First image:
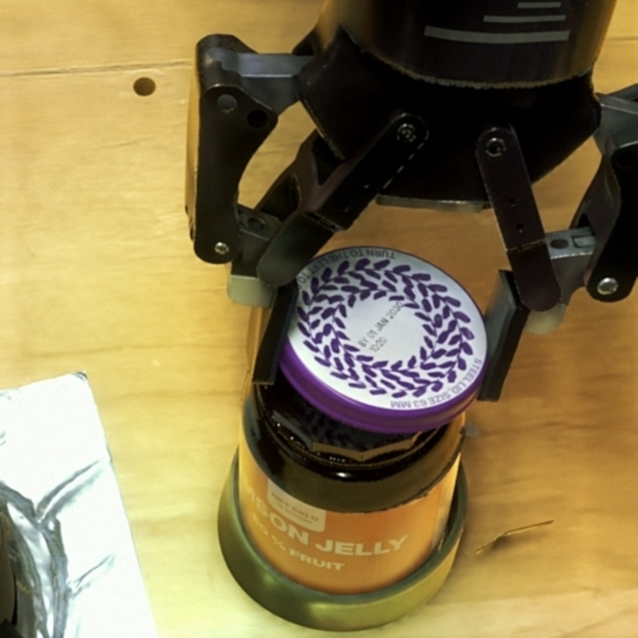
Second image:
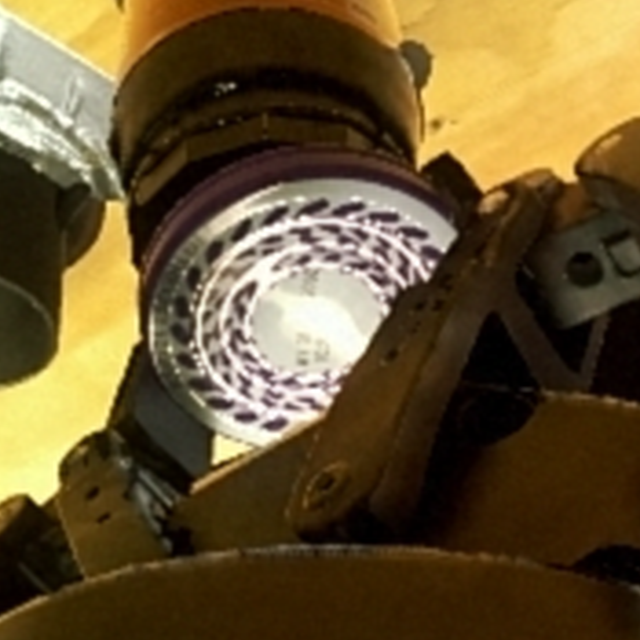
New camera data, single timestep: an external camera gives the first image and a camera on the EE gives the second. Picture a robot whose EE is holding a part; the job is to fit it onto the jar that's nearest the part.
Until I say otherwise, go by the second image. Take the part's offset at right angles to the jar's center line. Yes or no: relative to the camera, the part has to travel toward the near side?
No

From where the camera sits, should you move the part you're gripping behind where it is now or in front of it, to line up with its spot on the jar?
Behind
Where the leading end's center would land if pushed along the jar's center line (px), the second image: (304, 242)
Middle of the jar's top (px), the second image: (276, 249)
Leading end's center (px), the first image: (378, 346)
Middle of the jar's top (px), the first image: (357, 362)
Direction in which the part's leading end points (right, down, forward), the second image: [-0.15, -0.52, 0.84]
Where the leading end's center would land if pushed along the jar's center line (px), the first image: (376, 367)
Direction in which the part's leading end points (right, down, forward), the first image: [-0.21, 0.63, 0.75]
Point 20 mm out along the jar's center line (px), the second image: (283, 328)
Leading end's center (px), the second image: (310, 299)
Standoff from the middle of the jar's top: 14.5 mm
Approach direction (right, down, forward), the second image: [-0.10, -0.74, 0.66]

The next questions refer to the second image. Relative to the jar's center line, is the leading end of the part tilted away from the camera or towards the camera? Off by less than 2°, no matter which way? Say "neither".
Away
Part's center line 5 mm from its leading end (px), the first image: (382, 335)
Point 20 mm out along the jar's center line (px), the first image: (360, 332)
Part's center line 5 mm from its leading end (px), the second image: (314, 314)

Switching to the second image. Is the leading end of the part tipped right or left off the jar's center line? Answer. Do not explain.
Left

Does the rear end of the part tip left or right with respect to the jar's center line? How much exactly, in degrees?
Right, 4°

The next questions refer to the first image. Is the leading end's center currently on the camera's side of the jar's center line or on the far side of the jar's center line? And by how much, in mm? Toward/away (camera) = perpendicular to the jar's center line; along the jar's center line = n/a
Camera's side, 1.1 mm

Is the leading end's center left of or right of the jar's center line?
Right

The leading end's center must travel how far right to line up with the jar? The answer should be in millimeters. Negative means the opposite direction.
-5.8
